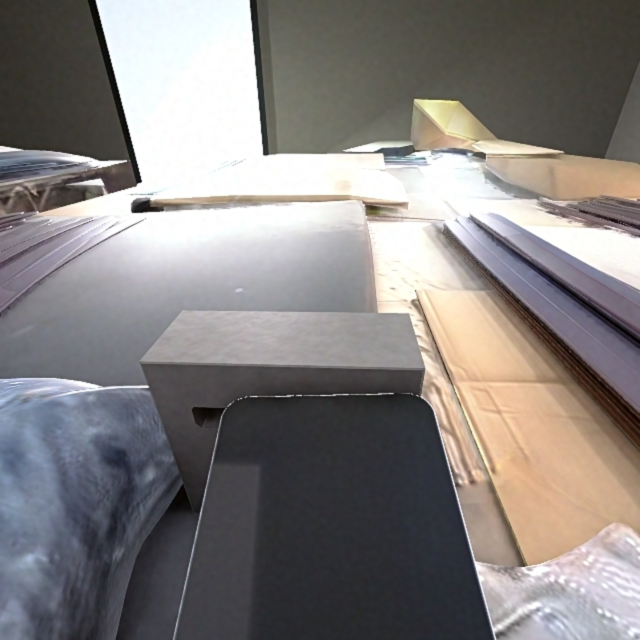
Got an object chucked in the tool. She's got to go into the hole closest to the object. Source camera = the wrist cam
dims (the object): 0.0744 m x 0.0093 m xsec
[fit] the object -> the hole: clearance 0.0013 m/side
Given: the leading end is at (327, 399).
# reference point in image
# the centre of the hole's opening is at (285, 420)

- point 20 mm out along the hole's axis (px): (276, 462)
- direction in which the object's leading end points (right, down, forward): [-0.01, -0.70, 0.71]
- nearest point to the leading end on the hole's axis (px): (284, 428)
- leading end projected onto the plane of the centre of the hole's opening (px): (327, 392)
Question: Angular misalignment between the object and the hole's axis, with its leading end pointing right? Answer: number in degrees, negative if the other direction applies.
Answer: -6
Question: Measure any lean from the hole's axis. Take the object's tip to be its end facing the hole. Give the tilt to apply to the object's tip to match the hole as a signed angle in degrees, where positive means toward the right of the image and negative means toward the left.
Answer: +6°
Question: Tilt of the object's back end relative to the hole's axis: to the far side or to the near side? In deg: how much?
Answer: 14 degrees to the far side
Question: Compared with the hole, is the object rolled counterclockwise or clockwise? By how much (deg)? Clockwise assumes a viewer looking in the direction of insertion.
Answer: 0 degrees
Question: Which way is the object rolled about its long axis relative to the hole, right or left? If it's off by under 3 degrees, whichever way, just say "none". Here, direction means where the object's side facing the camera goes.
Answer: none
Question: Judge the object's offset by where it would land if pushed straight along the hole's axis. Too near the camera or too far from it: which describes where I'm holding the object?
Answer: Too near the camera.
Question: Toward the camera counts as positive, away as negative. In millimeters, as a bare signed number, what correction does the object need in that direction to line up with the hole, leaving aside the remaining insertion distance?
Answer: -18
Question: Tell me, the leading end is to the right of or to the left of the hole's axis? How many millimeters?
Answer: 15 mm right
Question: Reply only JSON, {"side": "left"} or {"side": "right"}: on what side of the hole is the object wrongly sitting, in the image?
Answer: {"side": "right"}
